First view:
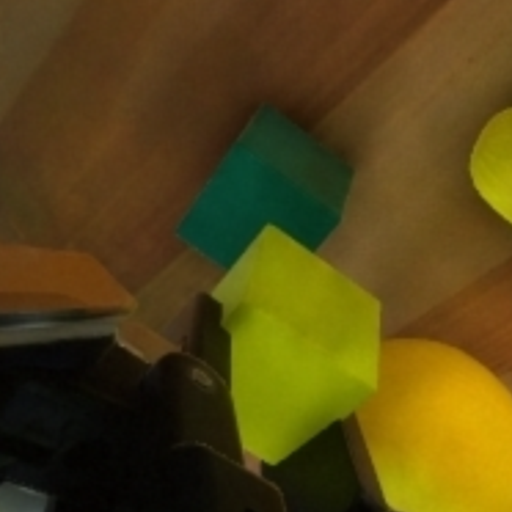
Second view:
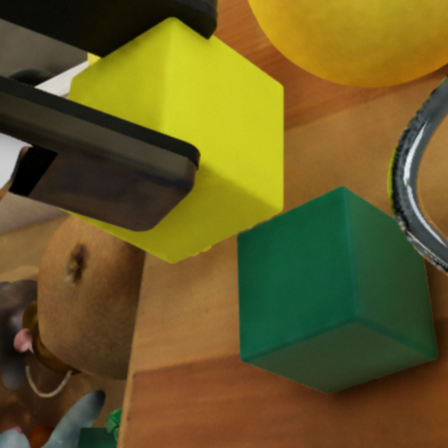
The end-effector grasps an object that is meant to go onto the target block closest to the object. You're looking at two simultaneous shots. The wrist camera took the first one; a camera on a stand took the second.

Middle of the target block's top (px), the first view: (254, 228)
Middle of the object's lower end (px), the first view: (285, 306)
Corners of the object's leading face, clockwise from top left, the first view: (269, 220), (383, 300), (299, 381), (194, 312)
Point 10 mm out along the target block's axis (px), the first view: (243, 249)
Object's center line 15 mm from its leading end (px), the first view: (276, 348)
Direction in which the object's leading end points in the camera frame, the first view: [0.15, -0.58, 0.80]
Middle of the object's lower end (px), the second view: (229, 175)
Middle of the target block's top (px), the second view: (290, 272)
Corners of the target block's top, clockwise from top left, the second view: (233, 233), (343, 181), (357, 318), (237, 362)
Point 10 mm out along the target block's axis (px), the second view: (257, 255)
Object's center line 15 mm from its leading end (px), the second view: (171, 141)
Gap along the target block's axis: 18.2 mm
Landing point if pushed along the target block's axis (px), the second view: (289, 210)
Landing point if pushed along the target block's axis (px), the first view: (301, 264)
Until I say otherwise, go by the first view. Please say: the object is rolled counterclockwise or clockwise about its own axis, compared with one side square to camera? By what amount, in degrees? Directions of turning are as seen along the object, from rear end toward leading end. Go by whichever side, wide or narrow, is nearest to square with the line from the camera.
25.0° clockwise
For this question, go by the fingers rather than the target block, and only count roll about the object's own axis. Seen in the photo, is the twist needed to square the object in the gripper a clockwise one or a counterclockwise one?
It's a clockwise twist.
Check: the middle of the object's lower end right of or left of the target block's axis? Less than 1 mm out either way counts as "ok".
Right
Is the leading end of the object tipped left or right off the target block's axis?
Left
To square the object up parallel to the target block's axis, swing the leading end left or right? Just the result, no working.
Right
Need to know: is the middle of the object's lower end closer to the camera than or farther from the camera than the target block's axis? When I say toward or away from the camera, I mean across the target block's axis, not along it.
Farther
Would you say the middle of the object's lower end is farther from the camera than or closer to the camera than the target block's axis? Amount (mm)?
4.0 mm farther
